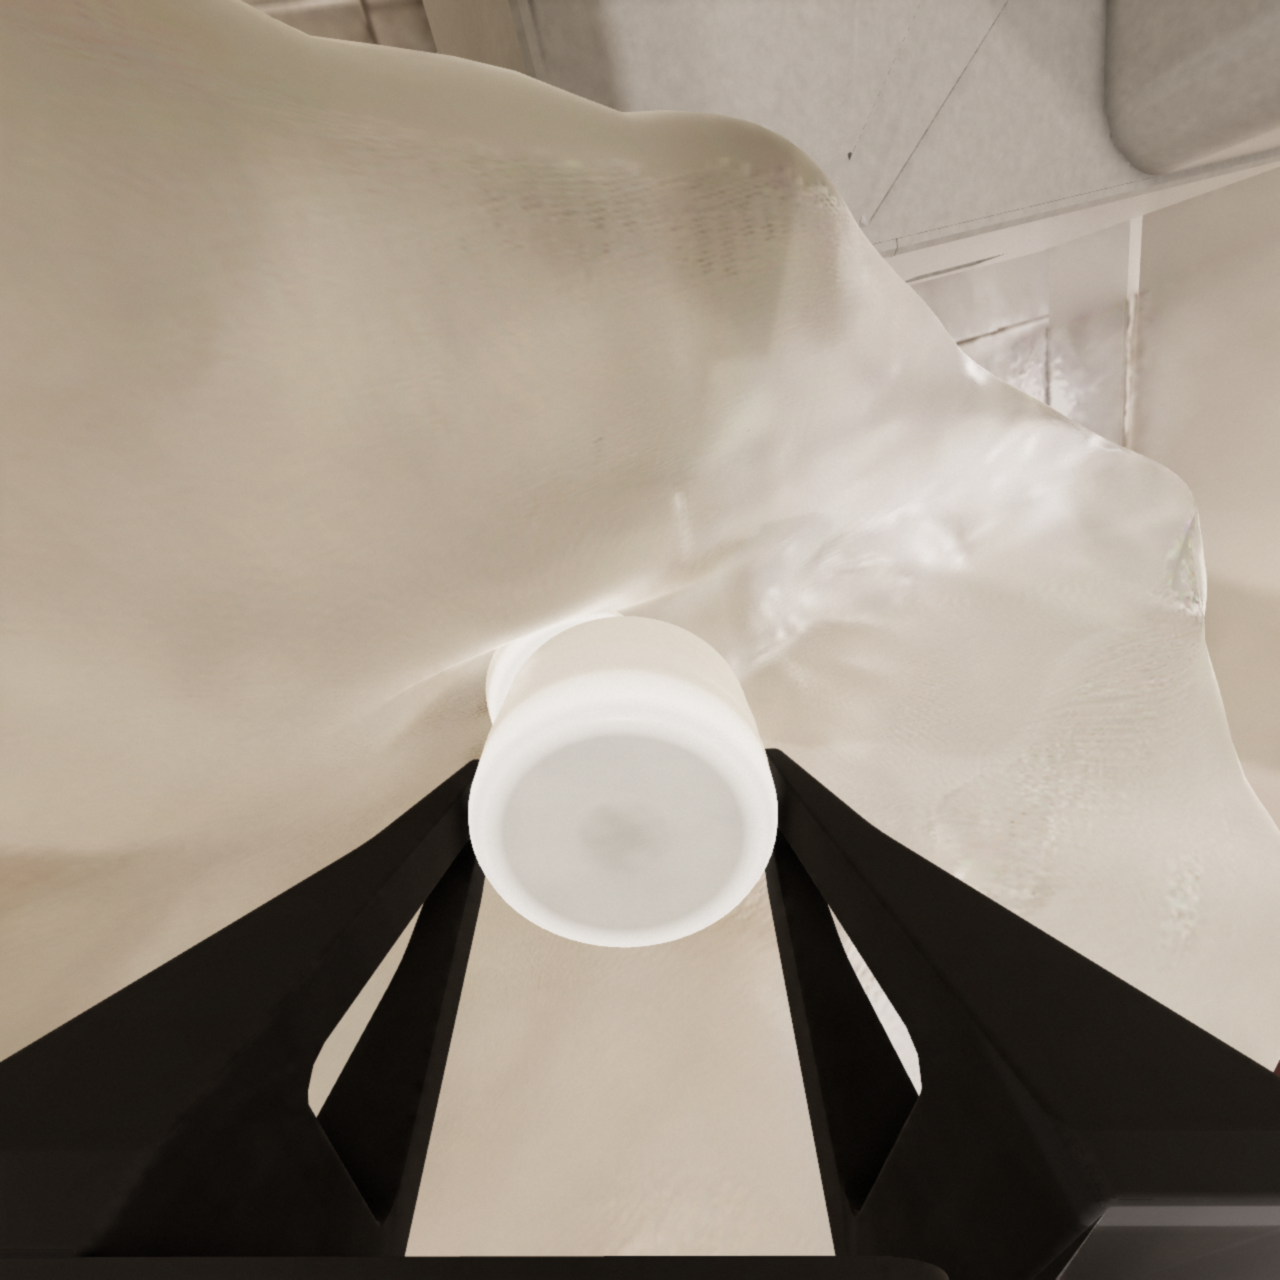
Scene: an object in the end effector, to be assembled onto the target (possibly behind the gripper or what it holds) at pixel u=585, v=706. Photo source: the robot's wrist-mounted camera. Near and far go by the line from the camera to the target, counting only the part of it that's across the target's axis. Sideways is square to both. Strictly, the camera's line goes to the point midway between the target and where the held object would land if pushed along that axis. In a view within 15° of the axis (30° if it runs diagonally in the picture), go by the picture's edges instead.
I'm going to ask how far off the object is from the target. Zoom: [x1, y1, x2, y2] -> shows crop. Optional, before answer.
[400, 390, 890, 880]
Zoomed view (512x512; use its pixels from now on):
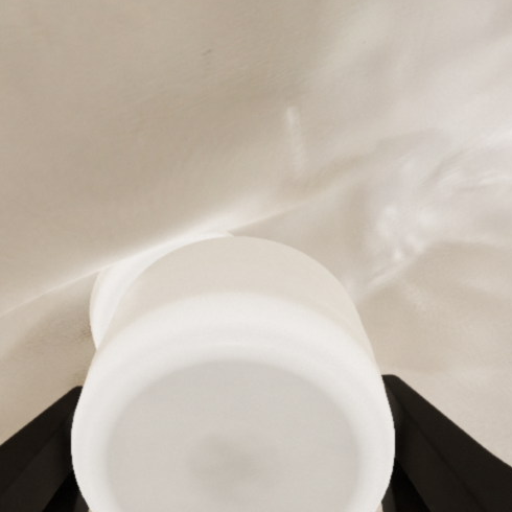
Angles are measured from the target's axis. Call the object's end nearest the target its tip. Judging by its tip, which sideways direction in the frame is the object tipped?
Right
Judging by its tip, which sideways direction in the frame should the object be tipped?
Left
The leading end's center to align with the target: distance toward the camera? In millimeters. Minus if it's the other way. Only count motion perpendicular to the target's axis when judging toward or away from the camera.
-9
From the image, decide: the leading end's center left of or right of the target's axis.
Right
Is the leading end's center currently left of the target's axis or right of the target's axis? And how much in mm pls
Right, 6 mm
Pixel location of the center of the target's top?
(193, 330)
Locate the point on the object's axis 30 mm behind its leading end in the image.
(233, 451)
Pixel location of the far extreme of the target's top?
(233, 397)
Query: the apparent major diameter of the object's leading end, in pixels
256 px
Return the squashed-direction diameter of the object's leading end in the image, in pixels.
222 px
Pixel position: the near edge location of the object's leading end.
(177, 248)
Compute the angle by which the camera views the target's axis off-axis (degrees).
26°
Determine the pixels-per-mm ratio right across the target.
3.7
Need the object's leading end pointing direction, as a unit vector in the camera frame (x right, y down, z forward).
[0.00, -0.37, 0.93]
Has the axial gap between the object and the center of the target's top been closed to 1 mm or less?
No
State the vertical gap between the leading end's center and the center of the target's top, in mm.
40 mm
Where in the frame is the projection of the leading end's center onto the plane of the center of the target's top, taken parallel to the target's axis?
(196, 294)
